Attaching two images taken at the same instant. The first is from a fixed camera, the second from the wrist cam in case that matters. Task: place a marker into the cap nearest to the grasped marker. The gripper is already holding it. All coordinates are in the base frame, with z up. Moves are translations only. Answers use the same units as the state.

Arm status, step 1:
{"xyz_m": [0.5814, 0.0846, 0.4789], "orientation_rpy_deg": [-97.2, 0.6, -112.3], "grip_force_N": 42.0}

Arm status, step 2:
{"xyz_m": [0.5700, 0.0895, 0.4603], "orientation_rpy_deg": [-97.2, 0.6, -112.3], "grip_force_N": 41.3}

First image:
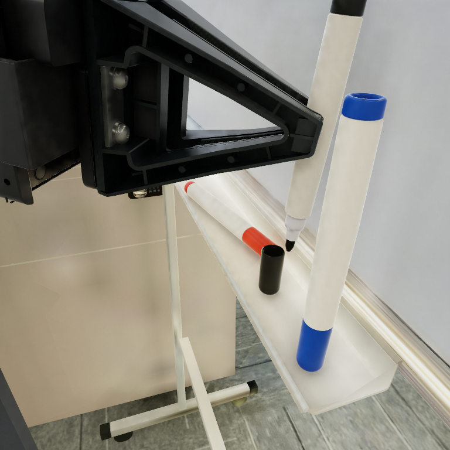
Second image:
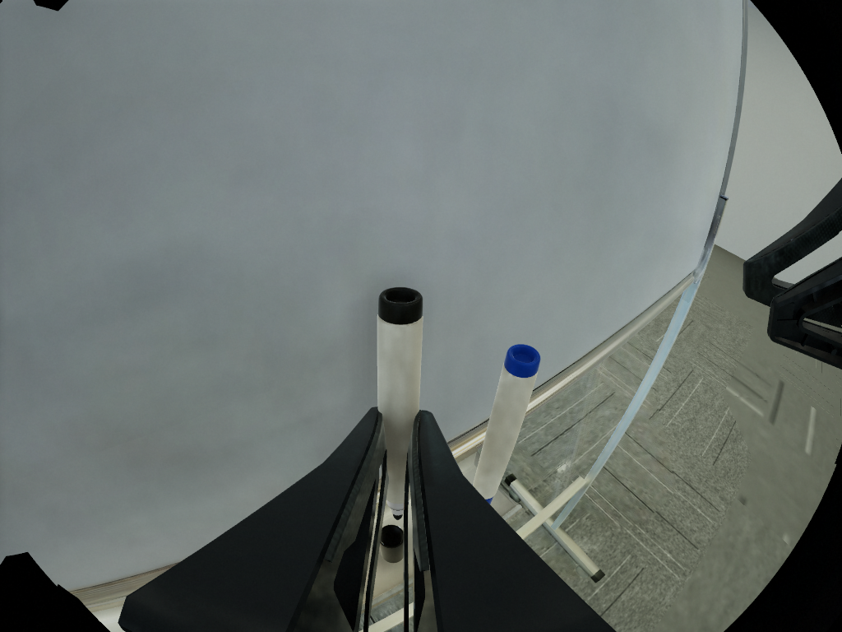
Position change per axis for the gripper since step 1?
[-0.0114, 0.0049, -0.0186]
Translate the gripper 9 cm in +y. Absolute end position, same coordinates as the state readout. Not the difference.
[0.5700, 0.1795, 0.4603]
